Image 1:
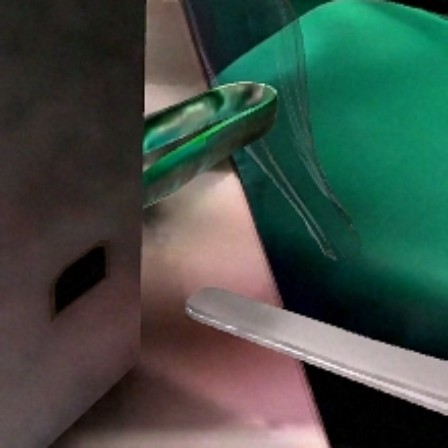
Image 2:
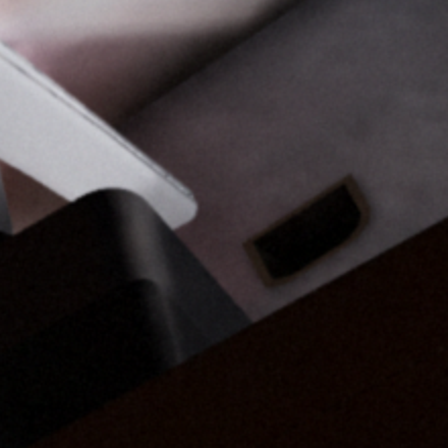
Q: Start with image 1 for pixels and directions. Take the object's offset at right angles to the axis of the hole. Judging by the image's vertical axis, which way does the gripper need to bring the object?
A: Down
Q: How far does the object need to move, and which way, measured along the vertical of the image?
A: 3 mm toward the bottom
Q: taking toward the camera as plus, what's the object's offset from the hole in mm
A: -11 mm
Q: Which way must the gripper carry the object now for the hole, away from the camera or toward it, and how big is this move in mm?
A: Toward the camera, 11 mm.
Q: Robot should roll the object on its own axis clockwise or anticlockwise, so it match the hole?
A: anticlockwise
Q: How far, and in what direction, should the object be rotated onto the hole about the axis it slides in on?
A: 6 degrees counterclockwise
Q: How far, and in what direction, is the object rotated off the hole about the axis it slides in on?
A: 6 degrees clockwise
